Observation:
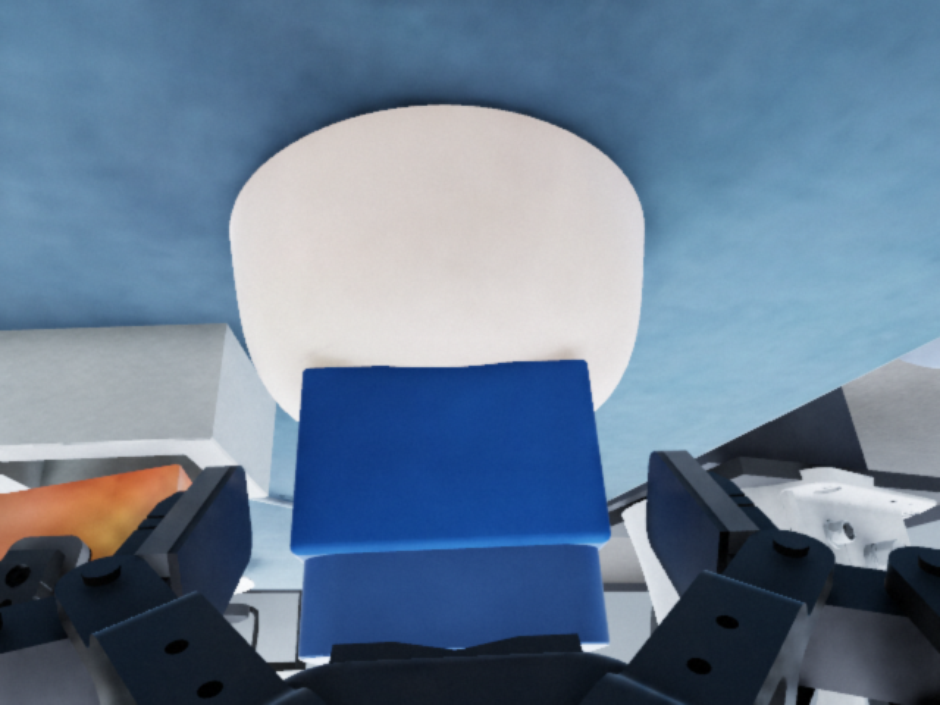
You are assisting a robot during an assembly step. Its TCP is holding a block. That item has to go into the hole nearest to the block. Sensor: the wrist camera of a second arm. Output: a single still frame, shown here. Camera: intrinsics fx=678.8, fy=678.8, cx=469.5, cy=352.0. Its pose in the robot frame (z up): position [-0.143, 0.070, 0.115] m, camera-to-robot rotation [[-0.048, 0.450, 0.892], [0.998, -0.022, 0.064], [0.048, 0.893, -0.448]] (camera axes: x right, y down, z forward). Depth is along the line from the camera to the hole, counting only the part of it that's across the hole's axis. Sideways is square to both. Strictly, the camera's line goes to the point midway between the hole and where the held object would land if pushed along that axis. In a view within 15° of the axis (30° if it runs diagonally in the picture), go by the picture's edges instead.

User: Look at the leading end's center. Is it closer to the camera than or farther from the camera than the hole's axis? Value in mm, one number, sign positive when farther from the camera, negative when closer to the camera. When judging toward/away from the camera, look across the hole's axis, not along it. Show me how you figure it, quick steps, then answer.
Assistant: Leading end at (102, 502), hole at (106, 474)
Gap along the axis ≈ 9.7 mm
Pushed straight in, it lands at (107, 474)
Its miss has a component of 0.4 px farther from the camera
Scale that way ≈ 0.8 px/mm
Offset = 0.4 / 0.8 = 0.5 mm
Answer: 0.5
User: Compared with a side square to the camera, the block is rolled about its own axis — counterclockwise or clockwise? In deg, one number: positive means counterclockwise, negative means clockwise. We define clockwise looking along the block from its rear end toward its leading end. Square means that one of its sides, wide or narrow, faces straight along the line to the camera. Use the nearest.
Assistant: 27
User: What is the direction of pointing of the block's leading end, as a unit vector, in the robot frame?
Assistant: [0.23, -0.13, -0.96]
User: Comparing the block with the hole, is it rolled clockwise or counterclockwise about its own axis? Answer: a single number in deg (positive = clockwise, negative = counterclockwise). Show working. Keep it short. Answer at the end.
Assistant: Across its leading end, its midline runs from (7, 518) to (194, 486)
Matched to the hole, that would run from (7, 518) to (194, 486)
So it's rolled about 0°
Answer: 0
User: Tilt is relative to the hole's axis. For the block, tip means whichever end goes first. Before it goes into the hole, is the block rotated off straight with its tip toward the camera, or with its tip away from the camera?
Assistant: It's rotated with its tip away from the camera.
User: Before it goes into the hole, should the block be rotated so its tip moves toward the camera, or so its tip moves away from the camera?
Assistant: It should be rotated so its tip moves toward the camera.
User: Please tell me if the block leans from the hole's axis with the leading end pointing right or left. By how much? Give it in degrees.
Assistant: left, 1°
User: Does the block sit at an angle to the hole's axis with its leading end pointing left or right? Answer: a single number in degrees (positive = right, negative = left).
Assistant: -1
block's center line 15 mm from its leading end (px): (95, 542)
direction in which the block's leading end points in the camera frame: [-0.19, -0.76, 0.63]
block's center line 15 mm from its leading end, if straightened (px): (93, 546)
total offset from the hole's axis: 0.6 mm
